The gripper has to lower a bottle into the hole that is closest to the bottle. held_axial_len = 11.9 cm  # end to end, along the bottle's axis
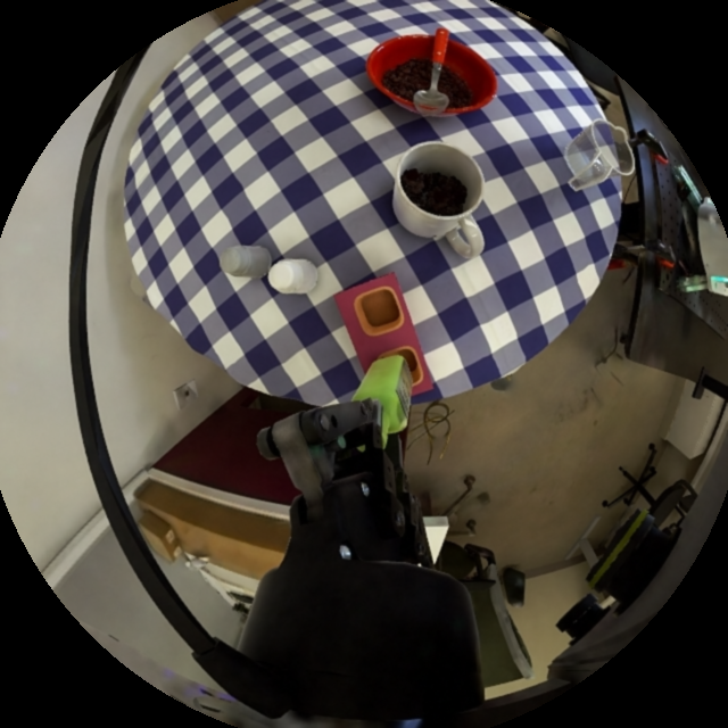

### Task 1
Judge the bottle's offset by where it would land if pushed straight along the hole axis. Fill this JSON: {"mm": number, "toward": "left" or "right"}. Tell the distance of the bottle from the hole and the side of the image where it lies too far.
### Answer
{"mm": 9.0, "toward": "left"}
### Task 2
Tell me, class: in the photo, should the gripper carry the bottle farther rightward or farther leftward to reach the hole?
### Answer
It should carry it farther rightward.
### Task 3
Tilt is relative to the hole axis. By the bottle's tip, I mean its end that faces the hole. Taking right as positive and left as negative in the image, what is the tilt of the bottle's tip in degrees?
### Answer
8°
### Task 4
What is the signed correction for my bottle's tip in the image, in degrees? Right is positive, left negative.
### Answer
-8°
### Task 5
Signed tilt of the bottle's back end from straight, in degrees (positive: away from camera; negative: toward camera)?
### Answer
+4°
